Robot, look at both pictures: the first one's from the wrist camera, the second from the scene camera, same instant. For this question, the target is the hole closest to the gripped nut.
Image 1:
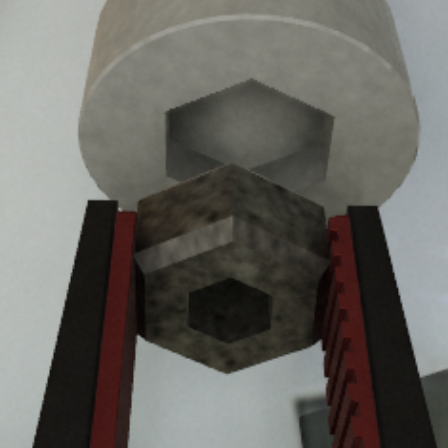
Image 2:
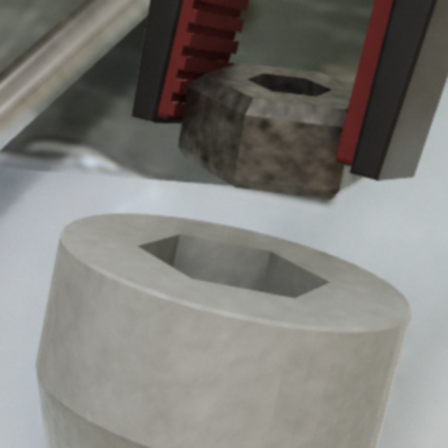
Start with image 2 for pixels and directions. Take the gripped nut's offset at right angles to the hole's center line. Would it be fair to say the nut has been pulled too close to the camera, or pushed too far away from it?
pulled

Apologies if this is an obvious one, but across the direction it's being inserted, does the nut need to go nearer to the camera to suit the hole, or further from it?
further

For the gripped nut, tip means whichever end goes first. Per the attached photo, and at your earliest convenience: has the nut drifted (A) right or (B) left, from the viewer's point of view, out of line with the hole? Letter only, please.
A

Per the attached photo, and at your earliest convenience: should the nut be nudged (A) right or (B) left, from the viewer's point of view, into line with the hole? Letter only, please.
B

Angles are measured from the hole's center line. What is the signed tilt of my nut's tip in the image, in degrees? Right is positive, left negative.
2°

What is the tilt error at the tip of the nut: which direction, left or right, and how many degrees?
Right, 2°

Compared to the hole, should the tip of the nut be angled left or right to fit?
Left.

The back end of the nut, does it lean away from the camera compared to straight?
No

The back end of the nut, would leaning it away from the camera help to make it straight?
Yes

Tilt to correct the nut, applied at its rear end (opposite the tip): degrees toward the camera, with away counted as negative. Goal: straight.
-7°
